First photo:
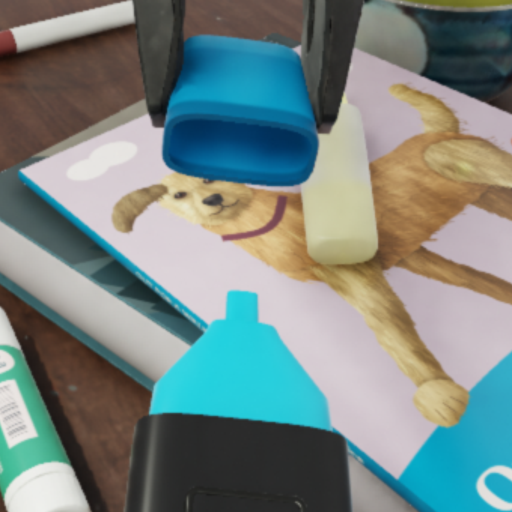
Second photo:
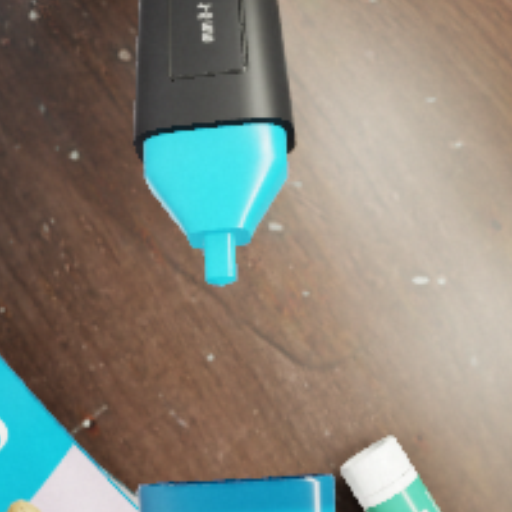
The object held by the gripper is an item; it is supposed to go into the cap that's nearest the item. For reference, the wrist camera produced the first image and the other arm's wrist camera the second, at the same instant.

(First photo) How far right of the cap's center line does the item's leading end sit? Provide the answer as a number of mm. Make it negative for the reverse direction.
0
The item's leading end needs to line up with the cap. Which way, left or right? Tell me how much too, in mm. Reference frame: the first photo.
0 mm
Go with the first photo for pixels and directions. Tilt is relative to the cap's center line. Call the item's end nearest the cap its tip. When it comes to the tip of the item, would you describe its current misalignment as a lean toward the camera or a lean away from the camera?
Toward
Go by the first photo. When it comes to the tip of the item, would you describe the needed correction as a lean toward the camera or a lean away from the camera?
Away
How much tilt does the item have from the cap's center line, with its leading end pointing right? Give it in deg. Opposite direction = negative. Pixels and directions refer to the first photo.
1
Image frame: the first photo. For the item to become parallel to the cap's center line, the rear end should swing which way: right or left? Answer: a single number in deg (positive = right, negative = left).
1
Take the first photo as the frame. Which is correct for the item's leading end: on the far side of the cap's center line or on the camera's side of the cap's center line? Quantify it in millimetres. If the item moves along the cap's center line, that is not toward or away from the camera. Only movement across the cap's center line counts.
Far side, 6 mm
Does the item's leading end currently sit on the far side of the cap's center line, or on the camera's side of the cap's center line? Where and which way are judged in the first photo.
Far side
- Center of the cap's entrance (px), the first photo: (240, 151)
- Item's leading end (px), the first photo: (242, 291)
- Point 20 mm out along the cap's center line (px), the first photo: (240, 222)
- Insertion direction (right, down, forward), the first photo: [0.01, -0.60, 0.80]
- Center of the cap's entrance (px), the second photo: (236, 480)
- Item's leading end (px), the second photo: (221, 285)
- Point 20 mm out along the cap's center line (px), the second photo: (228, 340)
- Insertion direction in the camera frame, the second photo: [0.05, 0.95, -0.30]
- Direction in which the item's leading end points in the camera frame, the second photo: [0.03, 0.90, -0.43]
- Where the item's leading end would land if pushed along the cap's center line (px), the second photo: (232, 479)
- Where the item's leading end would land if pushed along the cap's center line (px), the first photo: (241, 178)
